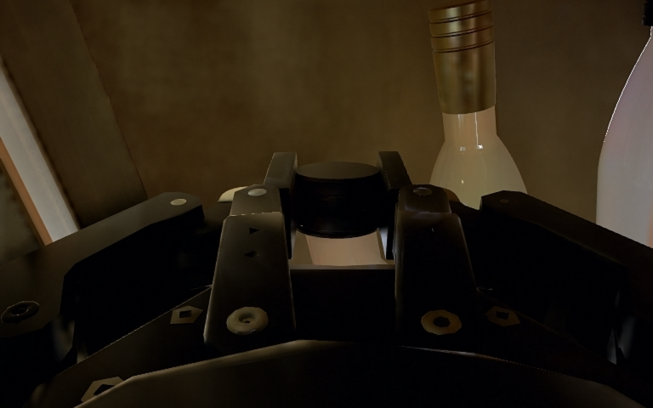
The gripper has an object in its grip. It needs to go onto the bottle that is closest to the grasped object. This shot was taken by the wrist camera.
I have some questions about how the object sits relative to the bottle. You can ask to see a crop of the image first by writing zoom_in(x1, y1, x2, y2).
zoom_in(280, 160, 420, 300)
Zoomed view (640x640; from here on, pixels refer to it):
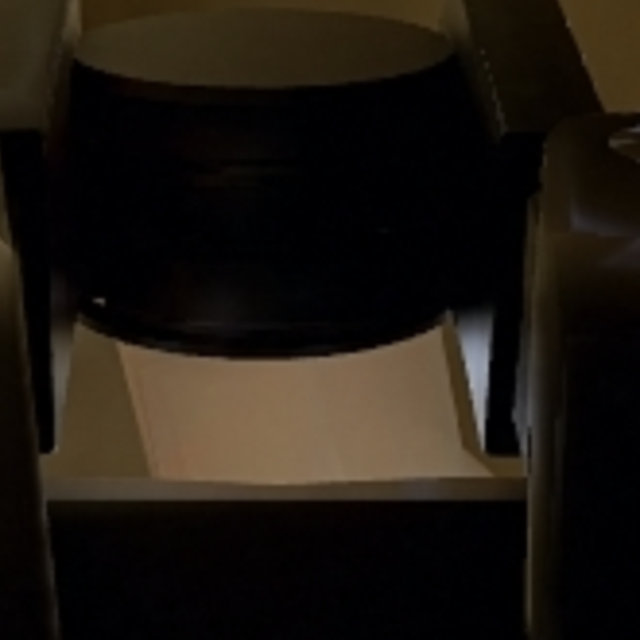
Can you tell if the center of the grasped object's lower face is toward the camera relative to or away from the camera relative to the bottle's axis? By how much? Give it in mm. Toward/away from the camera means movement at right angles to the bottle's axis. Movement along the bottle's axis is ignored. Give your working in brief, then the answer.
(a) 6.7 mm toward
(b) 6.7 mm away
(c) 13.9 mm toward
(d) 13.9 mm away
Leading end at [261, 293], bottle at [272, 301]
Gap along the axis ≈ 4.2 mm
Pushed straight on, it lands at [272, 342]
Its miss has a component of 39.9 px toward the camera
Scale that way ≈ 5.93 px/mm
Offset = 39.9 / 5.93 = 6.7 mm
Answer: a
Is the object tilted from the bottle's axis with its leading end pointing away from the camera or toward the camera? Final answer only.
toward
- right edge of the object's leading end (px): [460, 289]
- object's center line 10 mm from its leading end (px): [261, 163]
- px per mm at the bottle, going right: 12.8
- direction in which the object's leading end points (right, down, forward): [0.01, 0.96, 0.27]
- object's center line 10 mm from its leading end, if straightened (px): [234, 172]
